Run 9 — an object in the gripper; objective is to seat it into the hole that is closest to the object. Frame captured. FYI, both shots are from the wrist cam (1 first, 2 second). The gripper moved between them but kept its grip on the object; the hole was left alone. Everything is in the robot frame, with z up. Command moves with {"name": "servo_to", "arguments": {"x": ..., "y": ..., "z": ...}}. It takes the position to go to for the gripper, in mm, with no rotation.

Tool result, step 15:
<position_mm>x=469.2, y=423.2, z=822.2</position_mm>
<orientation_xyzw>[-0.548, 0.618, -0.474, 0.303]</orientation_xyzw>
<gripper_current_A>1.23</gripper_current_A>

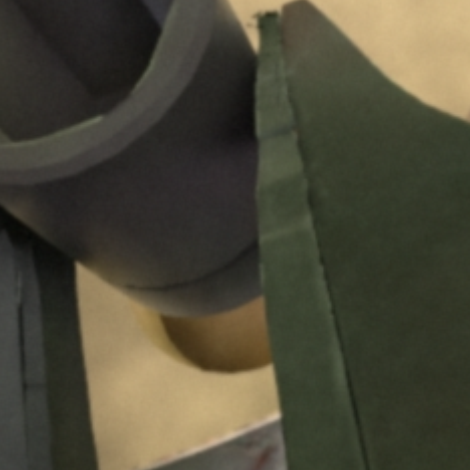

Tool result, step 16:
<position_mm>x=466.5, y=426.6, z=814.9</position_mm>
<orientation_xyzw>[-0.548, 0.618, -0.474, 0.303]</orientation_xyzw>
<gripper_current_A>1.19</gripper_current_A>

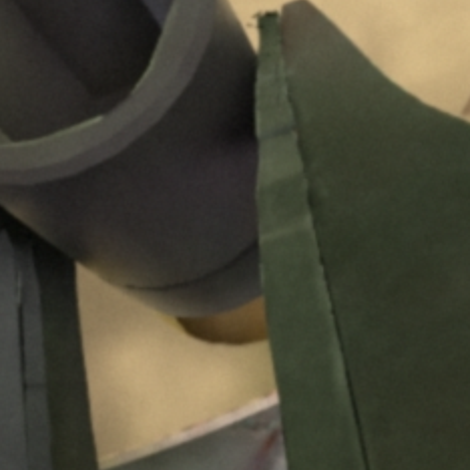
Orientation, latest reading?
[-0.548, 0.618, -0.474, 0.303]
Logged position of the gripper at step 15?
x=469.2, y=423.2, z=822.2
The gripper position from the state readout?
x=466.5, y=426.6, z=814.9
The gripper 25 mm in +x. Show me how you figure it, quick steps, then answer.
Now at x=466.5, y=426.6, z=814.9
Move by x=25.0, y=0.0, z=0.0
x: 466.5 + 25.0 = 491.5
y: 426.6 + 0.0 = 426.6
z: 814.9 + 0.0 = 814.9
=> {"name": "servo_to", "arguments": {"x": 491.5, "y": 426.6, "z": 814.9}}
